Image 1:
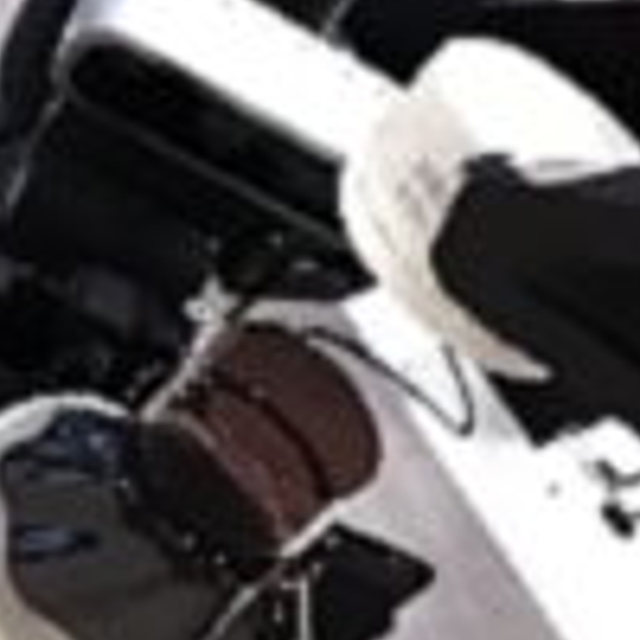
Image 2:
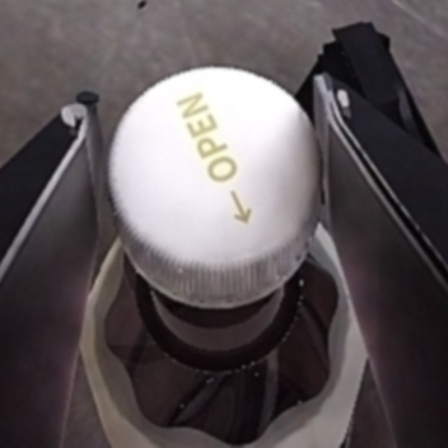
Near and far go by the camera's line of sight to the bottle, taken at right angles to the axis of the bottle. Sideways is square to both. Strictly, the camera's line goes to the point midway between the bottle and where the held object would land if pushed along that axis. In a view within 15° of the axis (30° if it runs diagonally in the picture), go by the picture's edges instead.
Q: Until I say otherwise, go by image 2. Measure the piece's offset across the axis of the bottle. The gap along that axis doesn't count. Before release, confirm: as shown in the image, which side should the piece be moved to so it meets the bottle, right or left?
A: Left

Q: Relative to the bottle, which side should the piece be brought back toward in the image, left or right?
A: Left

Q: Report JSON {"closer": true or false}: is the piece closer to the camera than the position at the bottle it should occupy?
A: {"closer": true}

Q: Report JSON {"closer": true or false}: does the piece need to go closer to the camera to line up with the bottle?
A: {"closer": false}

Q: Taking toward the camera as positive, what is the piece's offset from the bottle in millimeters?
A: 2 mm
